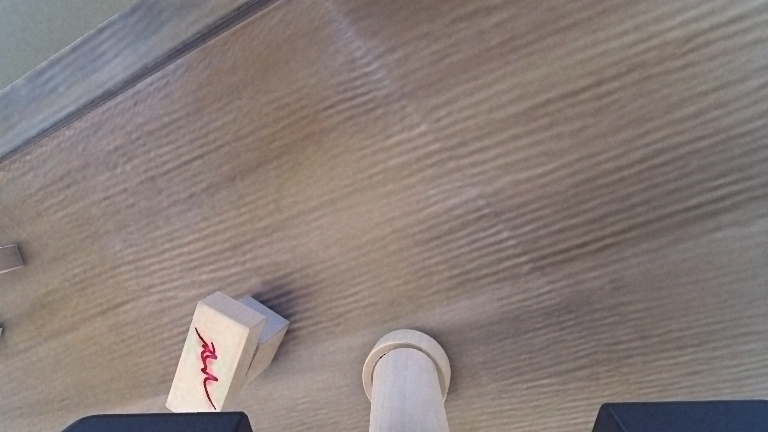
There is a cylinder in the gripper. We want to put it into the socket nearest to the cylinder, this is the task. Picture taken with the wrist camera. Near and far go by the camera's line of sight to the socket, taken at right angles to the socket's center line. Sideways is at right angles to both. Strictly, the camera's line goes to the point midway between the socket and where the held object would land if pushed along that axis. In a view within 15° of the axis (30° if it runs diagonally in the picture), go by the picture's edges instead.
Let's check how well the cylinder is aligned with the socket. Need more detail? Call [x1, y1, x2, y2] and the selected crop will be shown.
[340, 262, 510, 432]
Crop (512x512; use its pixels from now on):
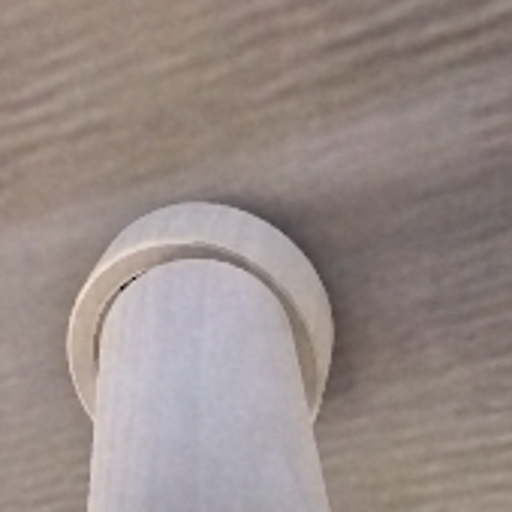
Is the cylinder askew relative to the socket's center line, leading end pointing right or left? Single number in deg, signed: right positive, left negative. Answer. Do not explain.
-14
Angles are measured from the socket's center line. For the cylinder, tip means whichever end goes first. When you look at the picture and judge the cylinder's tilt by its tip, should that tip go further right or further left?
The tip should go further right.
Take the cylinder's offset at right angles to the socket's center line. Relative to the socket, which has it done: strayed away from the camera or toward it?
toward
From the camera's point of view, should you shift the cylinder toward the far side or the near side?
The far side
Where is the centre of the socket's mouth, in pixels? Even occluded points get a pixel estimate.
[190, 364]
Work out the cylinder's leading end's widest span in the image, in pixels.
193
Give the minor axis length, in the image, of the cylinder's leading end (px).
178
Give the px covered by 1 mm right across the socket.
6.4
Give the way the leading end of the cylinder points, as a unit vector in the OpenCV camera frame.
[0.02, -0.16, 0.99]
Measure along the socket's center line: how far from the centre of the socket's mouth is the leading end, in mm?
5 mm
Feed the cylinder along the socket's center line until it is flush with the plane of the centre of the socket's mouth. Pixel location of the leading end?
[203, 332]
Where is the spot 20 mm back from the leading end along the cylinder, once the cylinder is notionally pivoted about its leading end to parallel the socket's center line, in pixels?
[166, 422]
